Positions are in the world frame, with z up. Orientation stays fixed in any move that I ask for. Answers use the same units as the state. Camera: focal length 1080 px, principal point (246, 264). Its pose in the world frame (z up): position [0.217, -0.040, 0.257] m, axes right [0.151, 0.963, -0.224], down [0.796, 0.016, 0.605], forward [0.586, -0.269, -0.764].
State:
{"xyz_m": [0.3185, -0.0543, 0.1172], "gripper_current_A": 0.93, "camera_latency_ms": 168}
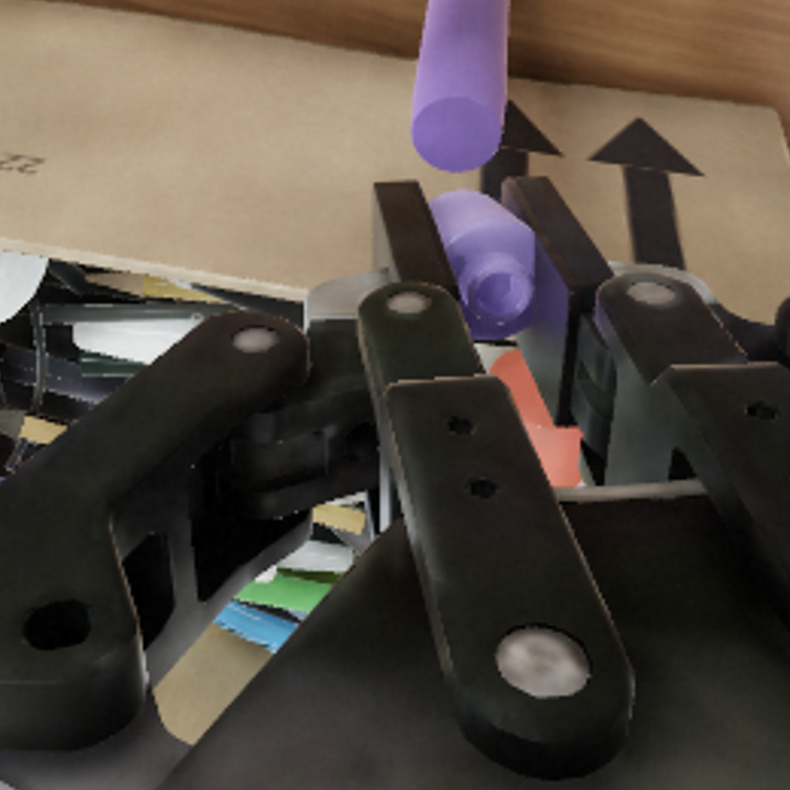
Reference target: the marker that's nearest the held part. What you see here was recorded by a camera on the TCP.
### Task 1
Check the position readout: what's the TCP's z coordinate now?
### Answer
0.1172 m
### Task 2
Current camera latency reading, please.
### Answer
168 ms
